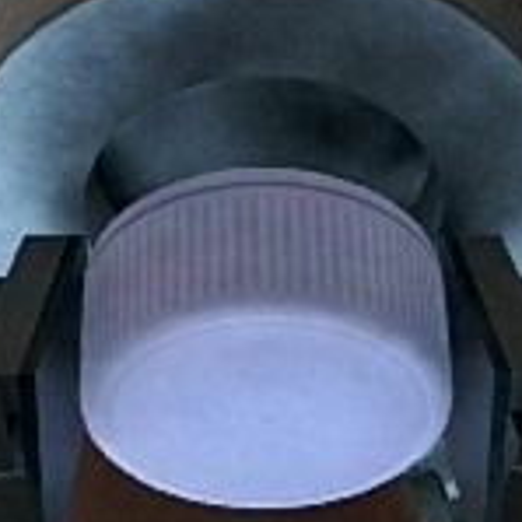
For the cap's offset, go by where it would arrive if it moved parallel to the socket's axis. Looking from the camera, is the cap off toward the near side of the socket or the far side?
Far side
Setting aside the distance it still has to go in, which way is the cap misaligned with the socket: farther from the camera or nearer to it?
Farther
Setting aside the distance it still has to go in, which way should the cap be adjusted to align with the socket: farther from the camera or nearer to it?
Nearer
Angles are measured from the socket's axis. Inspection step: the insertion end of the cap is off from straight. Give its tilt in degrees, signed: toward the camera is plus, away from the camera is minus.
4°
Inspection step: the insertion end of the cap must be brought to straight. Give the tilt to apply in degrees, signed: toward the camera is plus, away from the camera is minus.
-4°
